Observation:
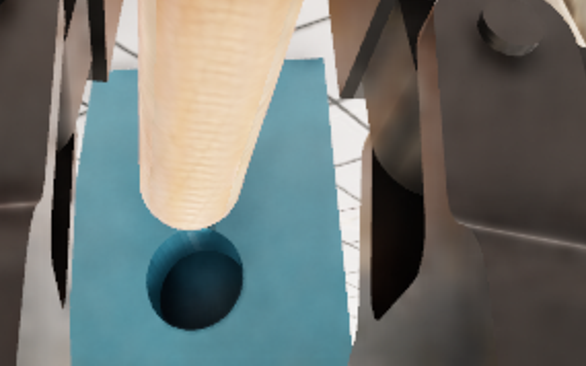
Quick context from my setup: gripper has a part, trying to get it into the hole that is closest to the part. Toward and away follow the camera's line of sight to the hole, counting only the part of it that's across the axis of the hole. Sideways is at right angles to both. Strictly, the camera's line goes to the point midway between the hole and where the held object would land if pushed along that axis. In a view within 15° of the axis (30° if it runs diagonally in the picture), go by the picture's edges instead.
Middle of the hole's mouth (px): (194, 276)
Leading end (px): (190, 182)
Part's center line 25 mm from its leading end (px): (197, 142)
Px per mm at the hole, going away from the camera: 3.8
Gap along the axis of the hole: 25.7 mm
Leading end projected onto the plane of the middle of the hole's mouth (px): (204, 218)

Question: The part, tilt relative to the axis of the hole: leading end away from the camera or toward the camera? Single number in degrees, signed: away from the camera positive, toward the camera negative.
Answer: 7

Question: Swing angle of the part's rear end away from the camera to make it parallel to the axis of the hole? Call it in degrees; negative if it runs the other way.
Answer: 7

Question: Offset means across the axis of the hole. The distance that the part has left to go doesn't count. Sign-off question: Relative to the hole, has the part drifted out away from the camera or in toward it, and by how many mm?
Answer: Out away from the camera, 12.9 mm

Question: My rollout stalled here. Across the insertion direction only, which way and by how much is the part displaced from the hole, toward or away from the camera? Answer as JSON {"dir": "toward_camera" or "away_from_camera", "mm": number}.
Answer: {"dir": "away_from_camera", "mm": 12.9}

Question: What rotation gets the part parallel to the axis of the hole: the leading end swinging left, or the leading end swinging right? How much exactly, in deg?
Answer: 10 degrees right
